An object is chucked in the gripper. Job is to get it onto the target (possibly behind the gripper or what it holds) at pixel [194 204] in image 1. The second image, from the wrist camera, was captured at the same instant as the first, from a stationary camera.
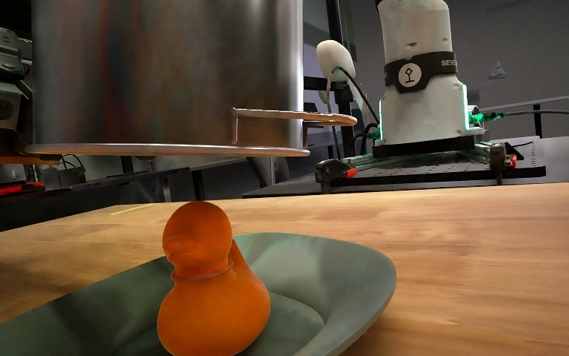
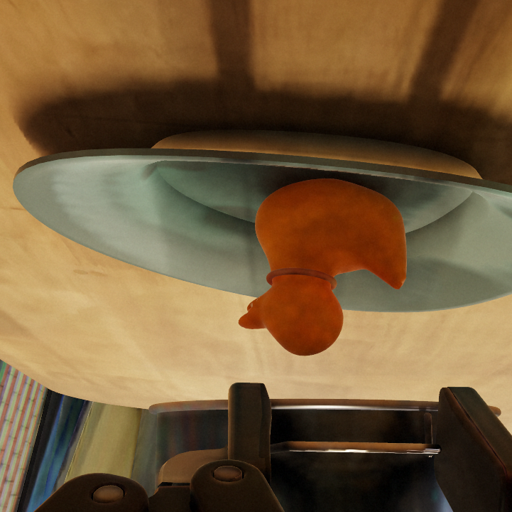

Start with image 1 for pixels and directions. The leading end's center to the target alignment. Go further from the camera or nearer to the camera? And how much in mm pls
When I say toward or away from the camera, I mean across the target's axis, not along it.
11.6 mm nearer

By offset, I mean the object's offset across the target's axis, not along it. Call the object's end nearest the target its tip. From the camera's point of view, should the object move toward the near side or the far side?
Toward the near side.

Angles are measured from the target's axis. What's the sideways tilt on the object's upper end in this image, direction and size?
Right, 8°

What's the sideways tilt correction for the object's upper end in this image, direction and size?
Left, 8°

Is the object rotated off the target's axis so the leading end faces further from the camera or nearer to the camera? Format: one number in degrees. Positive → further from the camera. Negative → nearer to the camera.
-1

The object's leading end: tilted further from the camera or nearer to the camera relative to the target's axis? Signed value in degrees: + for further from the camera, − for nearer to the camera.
-1

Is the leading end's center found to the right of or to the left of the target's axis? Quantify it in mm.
2.1 mm left

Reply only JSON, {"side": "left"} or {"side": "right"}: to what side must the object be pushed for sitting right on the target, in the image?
{"side": "right"}

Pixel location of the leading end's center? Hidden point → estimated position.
(180, 155)

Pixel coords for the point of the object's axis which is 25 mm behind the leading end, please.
(179, 87)

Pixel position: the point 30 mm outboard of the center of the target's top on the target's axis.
(180, 118)

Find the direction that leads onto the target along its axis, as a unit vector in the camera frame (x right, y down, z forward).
[0.13, 0.99, 0.09]

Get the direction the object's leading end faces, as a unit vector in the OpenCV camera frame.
[0.00, 1.00, 0.04]

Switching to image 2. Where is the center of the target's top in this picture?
(301, 350)

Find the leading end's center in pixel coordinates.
(320, 407)

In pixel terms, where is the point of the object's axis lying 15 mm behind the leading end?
(321, 463)

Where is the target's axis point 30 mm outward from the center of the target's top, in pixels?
(291, 453)

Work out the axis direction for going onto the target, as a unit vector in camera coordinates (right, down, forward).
[0.13, -0.93, 0.36]

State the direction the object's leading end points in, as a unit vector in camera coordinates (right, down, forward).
[0.01, -0.96, 0.28]

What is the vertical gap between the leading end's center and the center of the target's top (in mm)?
17.6

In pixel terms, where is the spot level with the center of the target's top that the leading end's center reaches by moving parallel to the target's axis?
(325, 346)

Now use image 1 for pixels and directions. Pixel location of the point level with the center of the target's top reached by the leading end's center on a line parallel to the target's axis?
(187, 202)
